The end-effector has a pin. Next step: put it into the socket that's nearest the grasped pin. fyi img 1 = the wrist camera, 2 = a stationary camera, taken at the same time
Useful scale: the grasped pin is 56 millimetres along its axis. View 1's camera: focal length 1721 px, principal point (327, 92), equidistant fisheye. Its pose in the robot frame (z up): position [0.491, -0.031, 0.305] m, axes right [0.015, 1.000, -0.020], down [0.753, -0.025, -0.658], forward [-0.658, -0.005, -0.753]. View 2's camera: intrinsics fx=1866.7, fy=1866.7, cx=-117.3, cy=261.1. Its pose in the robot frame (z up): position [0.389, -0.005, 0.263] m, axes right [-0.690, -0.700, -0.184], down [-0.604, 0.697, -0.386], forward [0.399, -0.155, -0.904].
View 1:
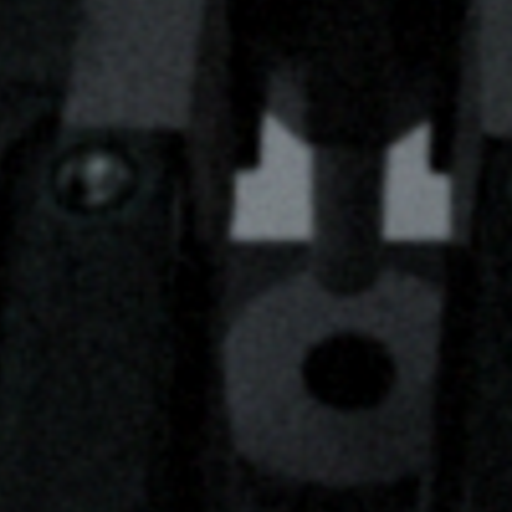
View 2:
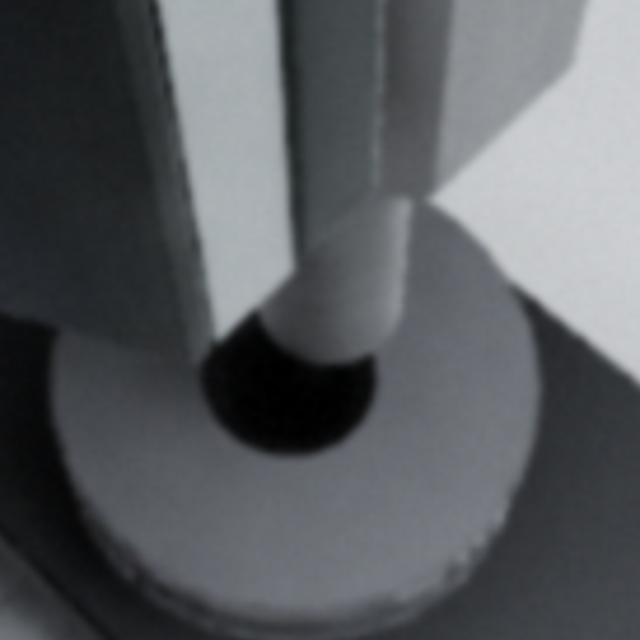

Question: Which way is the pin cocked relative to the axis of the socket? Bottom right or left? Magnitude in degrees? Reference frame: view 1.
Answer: 1° left
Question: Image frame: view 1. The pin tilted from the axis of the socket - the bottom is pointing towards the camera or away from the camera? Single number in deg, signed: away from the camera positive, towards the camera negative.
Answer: 2
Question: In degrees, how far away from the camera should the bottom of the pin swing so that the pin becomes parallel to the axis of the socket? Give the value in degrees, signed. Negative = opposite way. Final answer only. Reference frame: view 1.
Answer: -2
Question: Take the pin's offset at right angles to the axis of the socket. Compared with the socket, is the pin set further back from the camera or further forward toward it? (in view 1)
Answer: Further back
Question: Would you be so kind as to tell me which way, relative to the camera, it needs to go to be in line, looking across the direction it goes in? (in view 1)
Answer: Toward the camera
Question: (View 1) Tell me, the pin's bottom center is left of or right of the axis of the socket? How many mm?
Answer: 0.1 mm left
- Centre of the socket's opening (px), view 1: (349, 371)
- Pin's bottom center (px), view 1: (346, 272)
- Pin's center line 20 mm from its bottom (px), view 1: (349, 125)
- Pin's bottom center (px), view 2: (329, 306)
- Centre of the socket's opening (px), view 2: (288, 374)
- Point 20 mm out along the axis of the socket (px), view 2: (294, 209)
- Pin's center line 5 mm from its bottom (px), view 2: (328, 261)
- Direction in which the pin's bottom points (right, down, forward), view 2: [0.22, 0.39, 0.90]
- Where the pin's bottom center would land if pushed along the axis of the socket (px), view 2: (321, 399)
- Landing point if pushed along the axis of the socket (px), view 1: (347, 352)
